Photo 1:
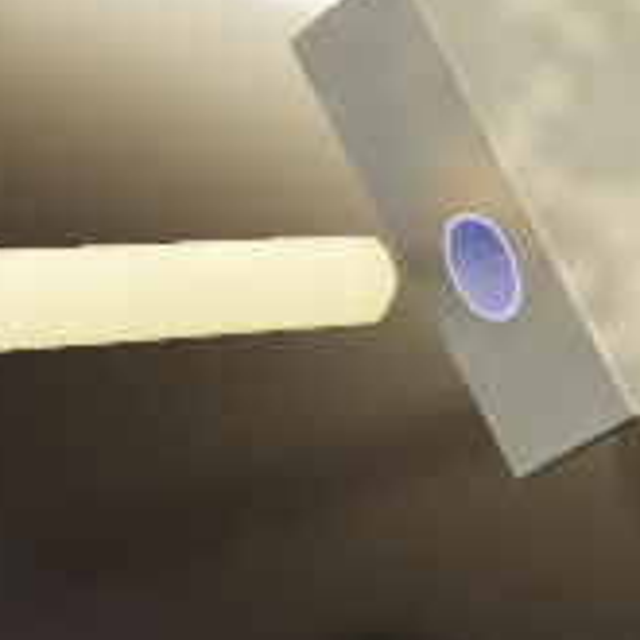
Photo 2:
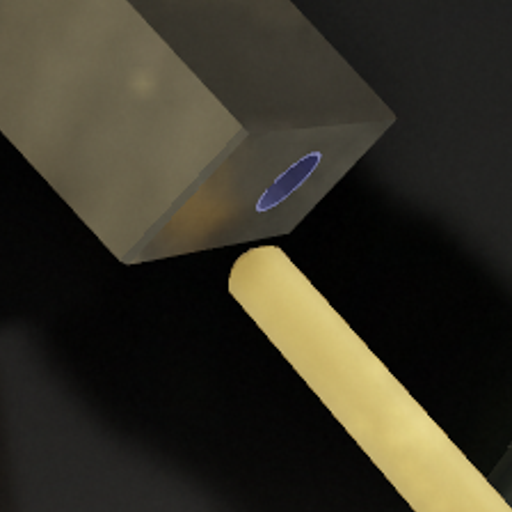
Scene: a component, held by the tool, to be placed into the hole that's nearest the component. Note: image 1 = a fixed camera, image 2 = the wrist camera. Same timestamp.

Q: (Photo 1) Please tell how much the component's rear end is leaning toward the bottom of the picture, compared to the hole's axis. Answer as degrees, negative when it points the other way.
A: -17
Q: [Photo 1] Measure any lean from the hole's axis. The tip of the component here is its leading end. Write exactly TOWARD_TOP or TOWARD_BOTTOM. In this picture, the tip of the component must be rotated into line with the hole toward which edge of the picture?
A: TOWARD_TOP
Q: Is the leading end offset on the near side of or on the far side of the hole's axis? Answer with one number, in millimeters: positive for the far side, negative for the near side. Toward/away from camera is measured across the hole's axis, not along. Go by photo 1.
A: 6.5
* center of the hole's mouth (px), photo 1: [482, 266]
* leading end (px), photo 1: [380, 278]
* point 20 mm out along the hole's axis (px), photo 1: [225, 386]
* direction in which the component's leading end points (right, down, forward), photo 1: [0.78, -0.06, 0.62]
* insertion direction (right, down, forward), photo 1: [0.73, -0.36, 0.59]
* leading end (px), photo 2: [248, 263]
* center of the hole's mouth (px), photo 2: [288, 182]
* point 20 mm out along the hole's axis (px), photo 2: [454, 362]
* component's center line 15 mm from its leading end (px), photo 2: [357, 389]
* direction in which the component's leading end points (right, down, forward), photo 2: [-0.64, -0.69, 0.34]
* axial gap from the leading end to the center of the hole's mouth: 2.8 mm
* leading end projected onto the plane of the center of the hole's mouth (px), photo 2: [225, 238]
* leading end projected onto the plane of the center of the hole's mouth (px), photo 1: [414, 262]
